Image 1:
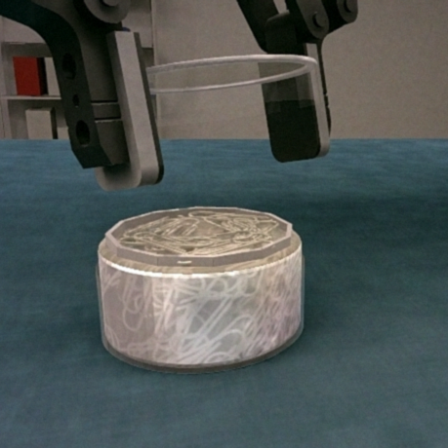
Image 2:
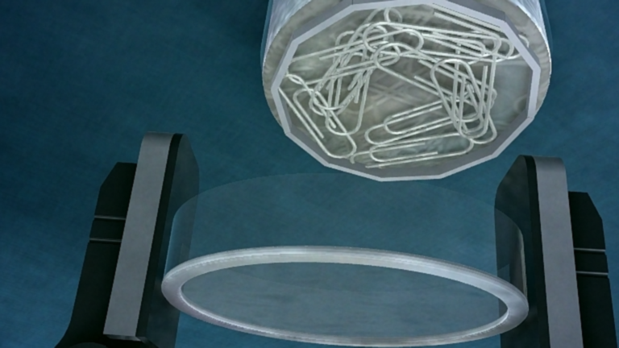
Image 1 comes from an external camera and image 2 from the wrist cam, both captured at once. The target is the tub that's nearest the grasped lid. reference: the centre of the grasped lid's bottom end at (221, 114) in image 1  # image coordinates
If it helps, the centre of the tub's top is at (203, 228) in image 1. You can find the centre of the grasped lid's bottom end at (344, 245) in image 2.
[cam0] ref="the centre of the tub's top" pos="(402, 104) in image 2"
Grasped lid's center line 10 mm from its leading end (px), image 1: (216, 80)
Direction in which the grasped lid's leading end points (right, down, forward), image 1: [0.13, 0.98, 0.16]
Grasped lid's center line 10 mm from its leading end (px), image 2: (341, 300)
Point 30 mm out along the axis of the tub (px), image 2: (404, 227)
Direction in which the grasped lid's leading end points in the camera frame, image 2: [0.07, -0.90, 0.42]
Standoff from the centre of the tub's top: 33 mm
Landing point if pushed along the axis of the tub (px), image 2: (351, 109)
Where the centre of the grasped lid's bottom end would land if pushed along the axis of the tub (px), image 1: (224, 220)
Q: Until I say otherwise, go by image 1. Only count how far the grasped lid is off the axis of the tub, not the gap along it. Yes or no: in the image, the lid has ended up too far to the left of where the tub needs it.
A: No
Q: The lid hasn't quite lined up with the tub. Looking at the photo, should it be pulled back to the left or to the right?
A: It should be pulled back to the left.
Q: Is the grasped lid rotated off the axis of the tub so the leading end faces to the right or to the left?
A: Right
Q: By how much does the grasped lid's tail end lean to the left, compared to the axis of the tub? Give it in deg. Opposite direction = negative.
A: 8
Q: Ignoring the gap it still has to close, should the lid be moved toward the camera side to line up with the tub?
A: Yes
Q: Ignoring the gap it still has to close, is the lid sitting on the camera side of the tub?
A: No
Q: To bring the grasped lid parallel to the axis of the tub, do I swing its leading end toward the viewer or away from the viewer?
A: Away
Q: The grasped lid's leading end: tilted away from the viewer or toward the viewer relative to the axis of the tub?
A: Toward
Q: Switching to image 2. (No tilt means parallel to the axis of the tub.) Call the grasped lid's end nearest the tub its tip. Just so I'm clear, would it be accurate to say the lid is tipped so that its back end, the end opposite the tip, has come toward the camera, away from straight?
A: No
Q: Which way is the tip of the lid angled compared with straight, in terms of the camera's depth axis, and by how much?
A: Toward the camera, 12°
